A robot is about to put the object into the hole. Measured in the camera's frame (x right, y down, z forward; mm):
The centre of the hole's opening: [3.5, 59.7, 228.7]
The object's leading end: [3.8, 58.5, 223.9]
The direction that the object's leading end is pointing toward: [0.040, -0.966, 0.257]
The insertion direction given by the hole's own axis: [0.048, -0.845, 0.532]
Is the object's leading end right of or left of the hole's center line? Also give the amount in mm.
0 mm
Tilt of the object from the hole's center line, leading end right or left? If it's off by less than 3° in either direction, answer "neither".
neither
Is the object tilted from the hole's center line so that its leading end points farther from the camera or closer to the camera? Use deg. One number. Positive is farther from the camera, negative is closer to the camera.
-17
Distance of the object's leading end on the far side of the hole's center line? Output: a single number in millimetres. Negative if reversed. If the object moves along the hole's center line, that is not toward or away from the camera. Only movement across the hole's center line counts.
-5
